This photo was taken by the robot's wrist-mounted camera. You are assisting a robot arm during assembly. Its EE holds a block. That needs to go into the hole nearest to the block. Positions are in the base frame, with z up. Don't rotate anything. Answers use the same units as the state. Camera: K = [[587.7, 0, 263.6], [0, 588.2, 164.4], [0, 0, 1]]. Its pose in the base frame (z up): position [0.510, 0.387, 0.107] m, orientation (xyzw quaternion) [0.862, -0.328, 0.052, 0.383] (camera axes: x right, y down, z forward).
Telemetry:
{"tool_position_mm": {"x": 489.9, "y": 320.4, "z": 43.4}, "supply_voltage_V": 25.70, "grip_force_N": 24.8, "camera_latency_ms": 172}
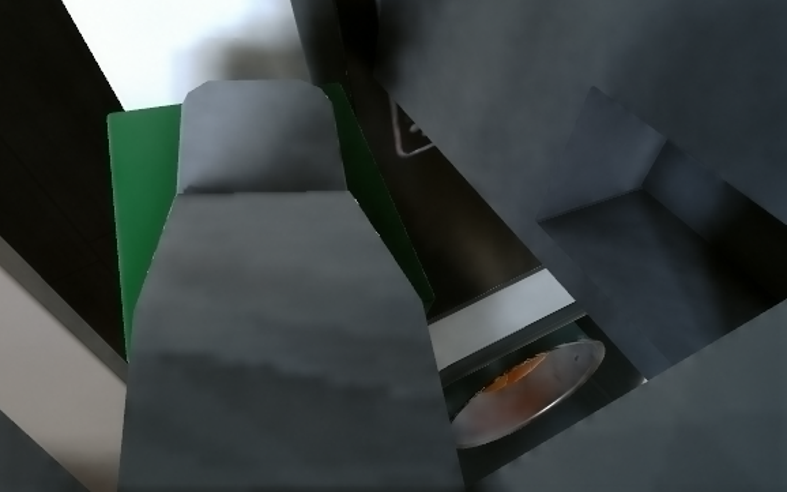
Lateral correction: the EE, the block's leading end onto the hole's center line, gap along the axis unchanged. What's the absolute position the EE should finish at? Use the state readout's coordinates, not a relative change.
{"x": 495.3, "y": 328.9, "z": 69.4}

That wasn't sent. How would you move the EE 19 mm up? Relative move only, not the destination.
{"x": 0.0, "y": 0.0, "z": 19.0}
